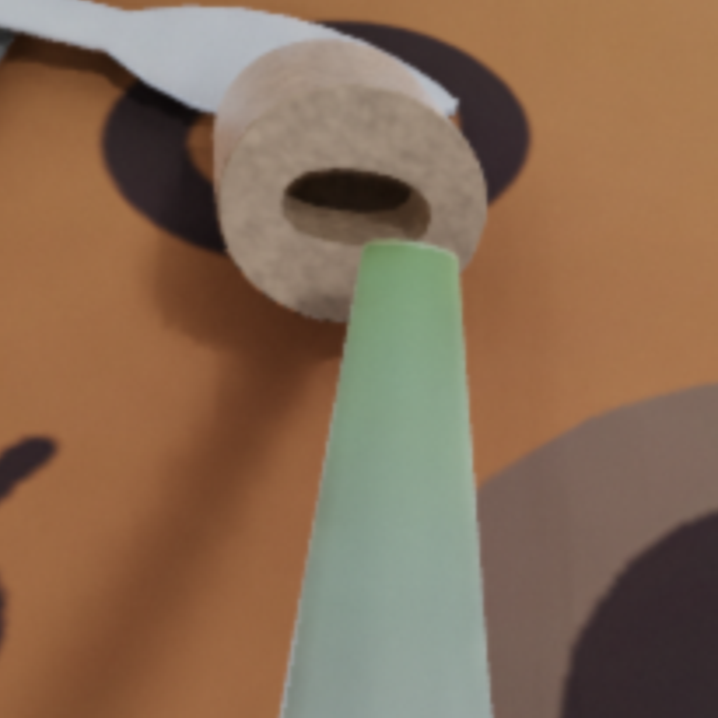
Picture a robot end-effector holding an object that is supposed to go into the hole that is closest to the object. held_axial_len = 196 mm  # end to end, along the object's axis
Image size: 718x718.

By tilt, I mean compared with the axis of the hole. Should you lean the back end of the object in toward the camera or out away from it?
away

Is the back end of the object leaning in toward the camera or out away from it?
toward

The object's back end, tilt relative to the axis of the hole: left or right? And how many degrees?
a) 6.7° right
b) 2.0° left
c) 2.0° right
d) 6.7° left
d

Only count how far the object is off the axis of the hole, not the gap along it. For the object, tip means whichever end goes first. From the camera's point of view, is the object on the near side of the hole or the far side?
The far side.

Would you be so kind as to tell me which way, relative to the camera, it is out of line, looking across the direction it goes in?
Away from the camera
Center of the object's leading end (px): [410, 253]
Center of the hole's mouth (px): [358, 208]
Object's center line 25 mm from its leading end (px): [410, 342]
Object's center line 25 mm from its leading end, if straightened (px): [455, 345]
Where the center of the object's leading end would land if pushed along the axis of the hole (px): [388, 205]
